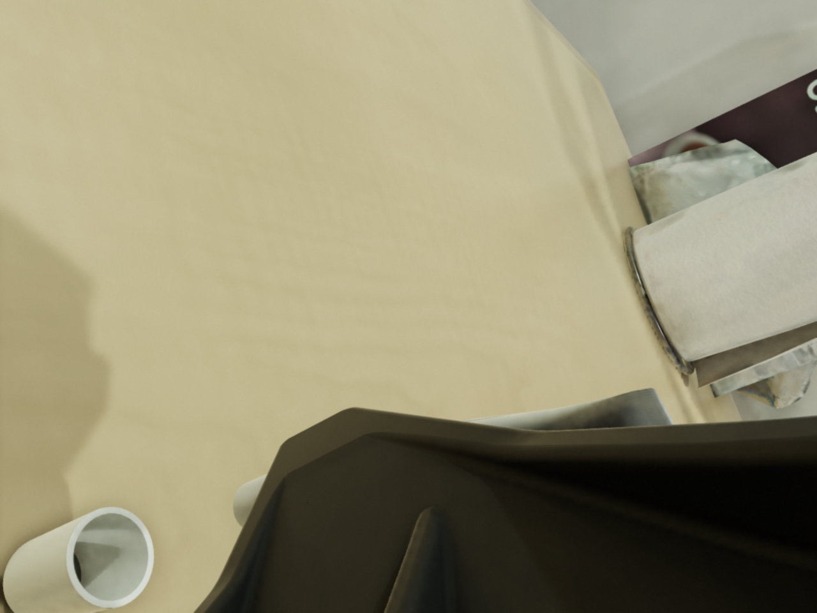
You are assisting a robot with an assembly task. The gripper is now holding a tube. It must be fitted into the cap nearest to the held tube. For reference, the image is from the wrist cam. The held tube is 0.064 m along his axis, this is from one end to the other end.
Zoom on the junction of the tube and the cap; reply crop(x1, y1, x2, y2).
crop(0, 303, 310, 613)
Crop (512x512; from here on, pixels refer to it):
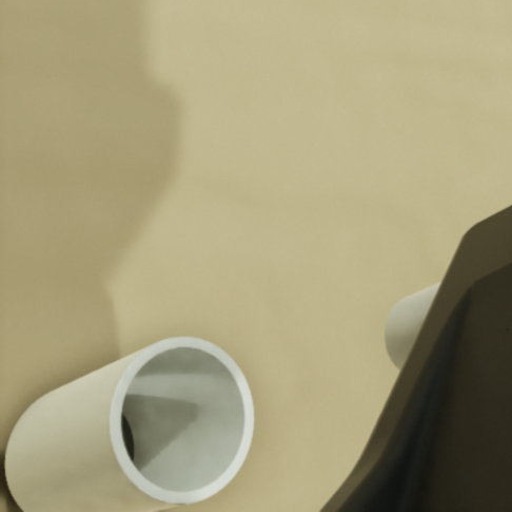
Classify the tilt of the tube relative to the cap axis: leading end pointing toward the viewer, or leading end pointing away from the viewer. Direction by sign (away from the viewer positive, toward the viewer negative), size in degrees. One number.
1
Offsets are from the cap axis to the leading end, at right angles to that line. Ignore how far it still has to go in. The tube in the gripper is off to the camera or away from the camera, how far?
Away from the camera, 7.6 mm.
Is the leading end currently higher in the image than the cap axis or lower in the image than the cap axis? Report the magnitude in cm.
higher, 0.08 cm
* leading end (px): (408, 335)
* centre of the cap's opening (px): (186, 417)
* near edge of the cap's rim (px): (123, 438)
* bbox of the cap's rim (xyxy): [121, 347, 244, 491]
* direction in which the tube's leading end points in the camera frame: [-0.83, 0.23, 0.50]
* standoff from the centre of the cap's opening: 2.22 cm
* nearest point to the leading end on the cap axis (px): (348, 365)
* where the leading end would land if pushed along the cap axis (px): (250, 387)
